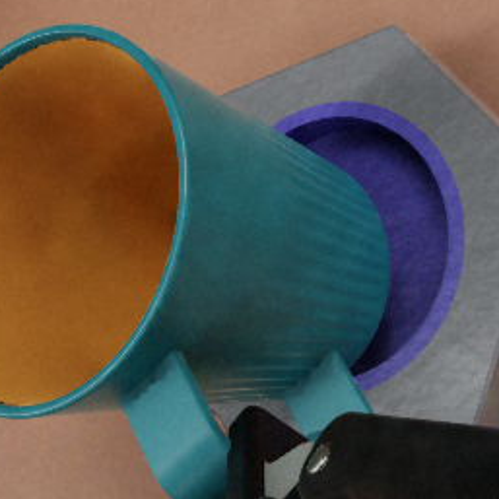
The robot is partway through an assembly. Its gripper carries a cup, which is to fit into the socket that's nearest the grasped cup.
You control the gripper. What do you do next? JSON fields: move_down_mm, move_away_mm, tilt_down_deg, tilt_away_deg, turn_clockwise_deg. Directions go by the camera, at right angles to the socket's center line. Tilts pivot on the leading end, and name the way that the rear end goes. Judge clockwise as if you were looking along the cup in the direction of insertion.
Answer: {"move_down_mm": -11.4, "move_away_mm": -9.9, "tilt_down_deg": 0, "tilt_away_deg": 0, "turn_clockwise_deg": 0}
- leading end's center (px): [284, 276]
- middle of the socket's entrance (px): [323, 245]
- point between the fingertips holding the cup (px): [254, 478]
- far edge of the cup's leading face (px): [194, 248]
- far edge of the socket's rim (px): [222, 217]
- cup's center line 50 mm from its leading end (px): [174, 249]
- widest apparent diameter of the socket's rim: 267 px
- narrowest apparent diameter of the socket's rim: 227 px
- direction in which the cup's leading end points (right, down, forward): [0.53, 0.21, 0.82]
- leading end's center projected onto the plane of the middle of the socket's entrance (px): [284, 276]
